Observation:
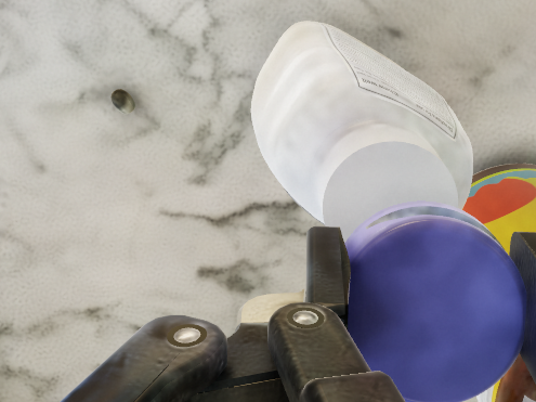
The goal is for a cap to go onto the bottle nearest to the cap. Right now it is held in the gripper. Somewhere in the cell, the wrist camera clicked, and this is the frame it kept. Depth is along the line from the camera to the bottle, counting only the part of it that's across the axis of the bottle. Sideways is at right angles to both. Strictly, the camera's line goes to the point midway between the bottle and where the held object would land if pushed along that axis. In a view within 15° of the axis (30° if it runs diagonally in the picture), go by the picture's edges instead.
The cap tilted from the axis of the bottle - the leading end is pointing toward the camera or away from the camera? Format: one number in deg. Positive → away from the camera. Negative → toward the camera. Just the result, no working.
7
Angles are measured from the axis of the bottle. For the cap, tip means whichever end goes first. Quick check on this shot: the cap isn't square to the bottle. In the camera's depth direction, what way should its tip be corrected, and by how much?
Toward the camera, 7°
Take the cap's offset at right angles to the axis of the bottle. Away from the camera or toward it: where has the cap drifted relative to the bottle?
Away from it
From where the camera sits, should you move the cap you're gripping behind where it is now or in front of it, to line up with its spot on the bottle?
In front
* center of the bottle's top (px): x=390, y=207
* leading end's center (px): x=421, y=289
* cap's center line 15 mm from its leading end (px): x=433, y=318
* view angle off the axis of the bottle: 24°
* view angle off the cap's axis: 23°
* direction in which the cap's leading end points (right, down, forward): [0.01, -0.12, 0.99]
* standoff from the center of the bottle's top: 31.1 mm
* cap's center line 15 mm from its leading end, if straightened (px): x=436, y=326
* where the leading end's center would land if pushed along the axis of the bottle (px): x=397, y=230
